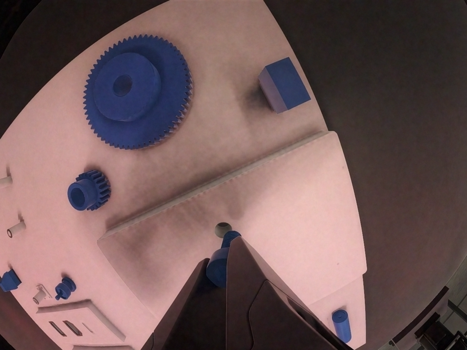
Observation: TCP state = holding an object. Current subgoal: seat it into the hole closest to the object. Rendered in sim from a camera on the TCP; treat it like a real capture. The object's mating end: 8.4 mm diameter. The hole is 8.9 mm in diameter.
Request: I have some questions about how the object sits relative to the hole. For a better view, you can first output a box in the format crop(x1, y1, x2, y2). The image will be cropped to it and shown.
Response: crop(180, 160, 280, 260)
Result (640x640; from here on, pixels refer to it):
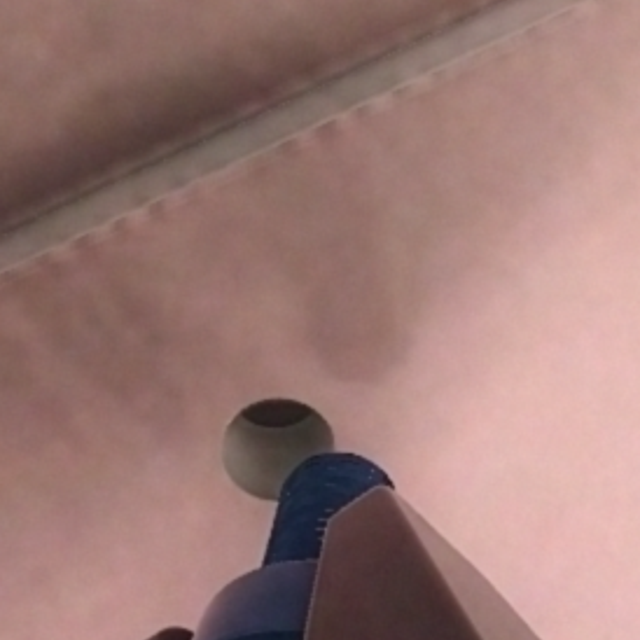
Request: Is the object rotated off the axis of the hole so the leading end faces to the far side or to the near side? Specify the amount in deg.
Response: far side, 2.7 degrees
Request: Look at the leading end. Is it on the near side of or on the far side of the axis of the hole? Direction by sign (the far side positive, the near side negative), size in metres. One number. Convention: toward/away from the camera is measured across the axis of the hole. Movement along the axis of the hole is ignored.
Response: -0.0014
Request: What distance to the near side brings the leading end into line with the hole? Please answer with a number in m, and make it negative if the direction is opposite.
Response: -0.0014
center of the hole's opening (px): [278, 451]
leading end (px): [339, 501]
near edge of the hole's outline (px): [273, 399]
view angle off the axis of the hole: 26.1 degrees
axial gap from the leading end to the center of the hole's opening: 0.0118 m
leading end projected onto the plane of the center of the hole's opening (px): [330, 431]
